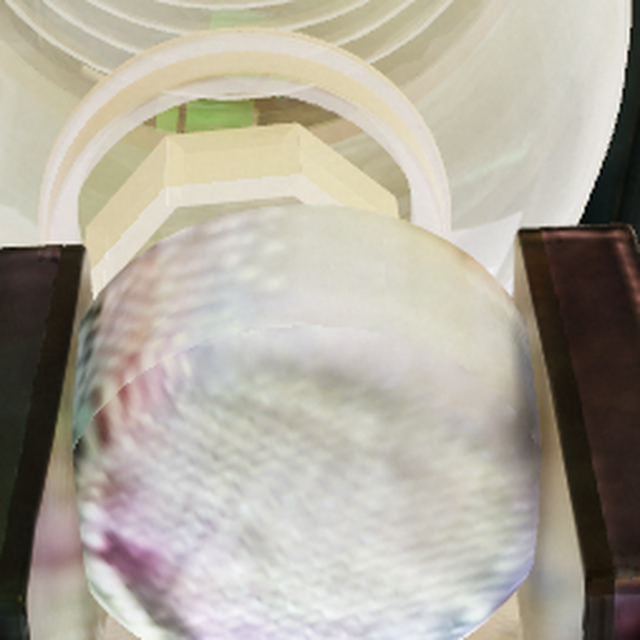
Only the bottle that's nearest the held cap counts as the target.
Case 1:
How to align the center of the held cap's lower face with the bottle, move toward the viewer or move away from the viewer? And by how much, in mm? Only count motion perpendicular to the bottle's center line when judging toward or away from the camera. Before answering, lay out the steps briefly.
Leading end at (302, 395), bottle at (249, 325)
Gap along the axis ≈ 14.7 mm
Pushed straight on, it lands at (292, 275)
Its miss has a component of 47.6 px toward the viewer
Scale that way ≈ 14.17 px/mm
Offset = 47.6 / 14.17 = 3.4 mm
Answer: 3.4 mm away
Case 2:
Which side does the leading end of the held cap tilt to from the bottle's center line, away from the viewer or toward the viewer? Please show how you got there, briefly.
Leading end at (302, 395)
10 mm back along its center line: (305, 518)
If it were straight, that would be at (309, 492)
The difference has a component of 26.6 px away from the viewer
At about 15.92 px/mm, that's 26.6 / 15.92 = 1.7 mm
Its tail end leans asin(1.7 / 10) = 10° that way, so its leading end points toward the viewer
Answer: toward
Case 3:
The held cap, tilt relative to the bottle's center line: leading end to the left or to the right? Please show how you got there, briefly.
Leading end at (302, 395)
10 mm back along its center line: (305, 518)
If it were straight, that would be at (309, 492)
The difference has a component of 5.7 px to the left
At about 19.02 px/mm, that's 5.7 / 19.02 = 0.3 mm
Its tail end leans asin(0.3 / 10) = 2° that way, so its leading end points to the right
Answer: right
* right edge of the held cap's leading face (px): (541, 386)
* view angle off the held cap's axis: 40°
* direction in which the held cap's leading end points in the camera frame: [-0.01, -0.63, 0.78]
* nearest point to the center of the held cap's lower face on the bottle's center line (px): (254, 449)
